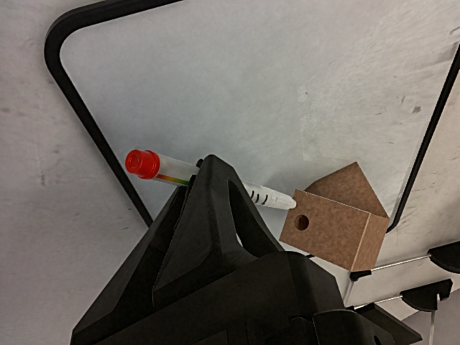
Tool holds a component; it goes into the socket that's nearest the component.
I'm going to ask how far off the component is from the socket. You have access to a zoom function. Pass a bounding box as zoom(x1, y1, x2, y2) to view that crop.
zoom(240, 150, 340, 250)
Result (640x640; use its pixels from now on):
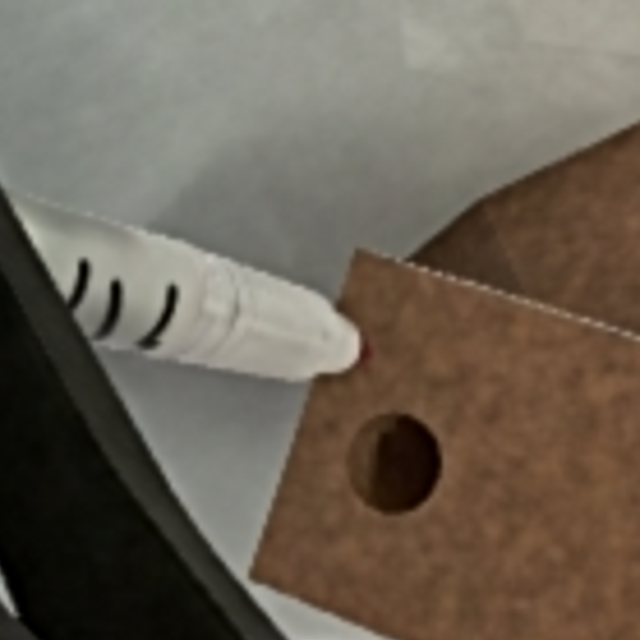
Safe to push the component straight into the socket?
Not yet. Shift the component 10 mm toward the bottom of the picture and 1 mm to the far side. Then guide it straight in.
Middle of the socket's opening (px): (393, 463)
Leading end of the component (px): (365, 352)
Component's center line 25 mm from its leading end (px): (242, 320)
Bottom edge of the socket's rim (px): (384, 513)
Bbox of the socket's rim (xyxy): [347, 412, 441, 514]
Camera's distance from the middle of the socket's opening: 25.1 cm
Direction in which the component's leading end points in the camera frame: [0.54, 0.18, 0.82]
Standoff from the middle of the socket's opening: 13 mm
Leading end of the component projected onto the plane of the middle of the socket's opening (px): (421, 366)
